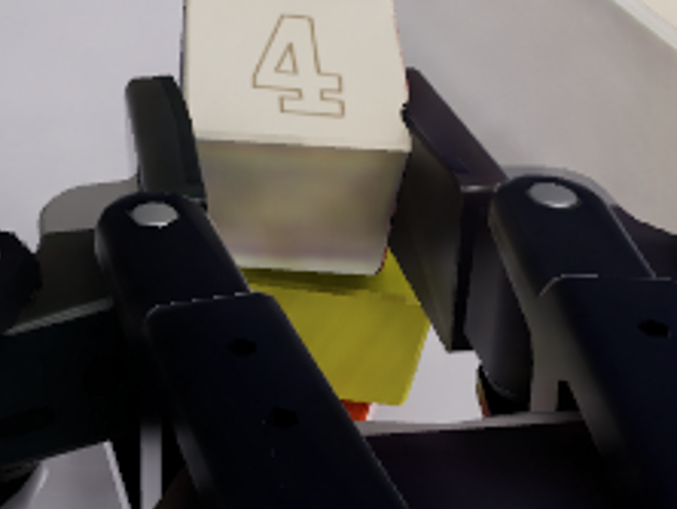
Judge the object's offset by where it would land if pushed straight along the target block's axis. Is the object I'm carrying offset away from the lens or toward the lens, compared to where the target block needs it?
It's offset toward the lens.
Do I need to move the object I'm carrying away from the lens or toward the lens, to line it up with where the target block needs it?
I need to move it away from the lens.
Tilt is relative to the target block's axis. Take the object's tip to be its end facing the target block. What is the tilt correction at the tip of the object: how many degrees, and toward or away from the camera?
3° toward the camera
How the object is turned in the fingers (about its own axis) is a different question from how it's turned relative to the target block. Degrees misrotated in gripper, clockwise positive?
+7°
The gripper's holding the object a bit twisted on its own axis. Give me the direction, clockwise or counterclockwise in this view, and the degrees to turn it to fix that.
Counterclockwise, 7°
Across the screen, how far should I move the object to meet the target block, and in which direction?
9.6 mm to the right
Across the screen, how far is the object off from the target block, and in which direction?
9.6 mm to the left
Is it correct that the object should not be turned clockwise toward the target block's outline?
No
